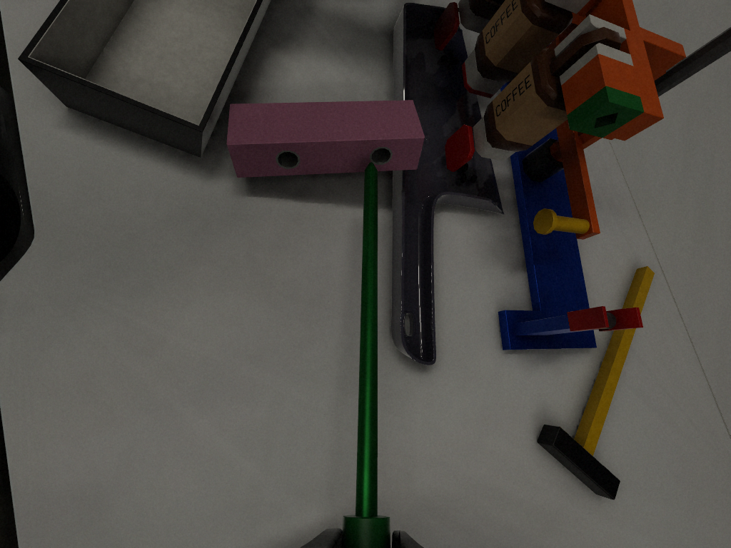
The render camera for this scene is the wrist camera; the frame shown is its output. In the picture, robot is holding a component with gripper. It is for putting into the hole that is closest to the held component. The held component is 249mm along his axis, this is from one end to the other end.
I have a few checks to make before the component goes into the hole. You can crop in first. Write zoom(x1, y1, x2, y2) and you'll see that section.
zoom(310, 100, 410, 200)
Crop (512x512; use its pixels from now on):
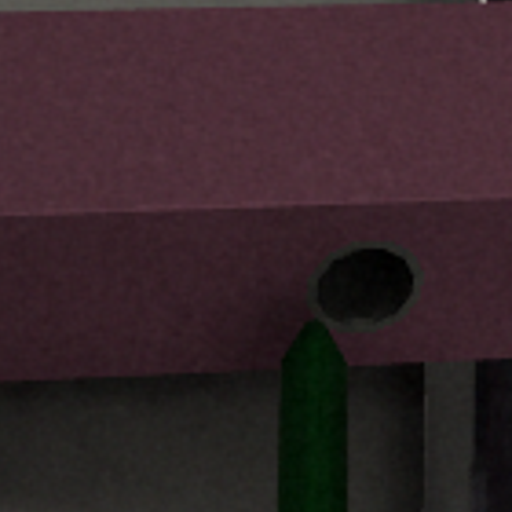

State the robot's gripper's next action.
Tilt the component's back end 9° right, pivoting on its leading end. Move the component 0.008 m right and 0.002 m farther from the camera. Then push it straight in.
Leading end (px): (314, 327)
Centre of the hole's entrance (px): (365, 288)
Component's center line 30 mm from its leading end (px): (312, 493)
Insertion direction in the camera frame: [-0.13, -0.85, 0.50]
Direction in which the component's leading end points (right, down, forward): [0.02, -0.86, 0.50]
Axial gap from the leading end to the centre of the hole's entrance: 0.007 m
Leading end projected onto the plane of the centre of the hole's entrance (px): (307, 292)
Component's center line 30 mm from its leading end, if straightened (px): (347, 491)
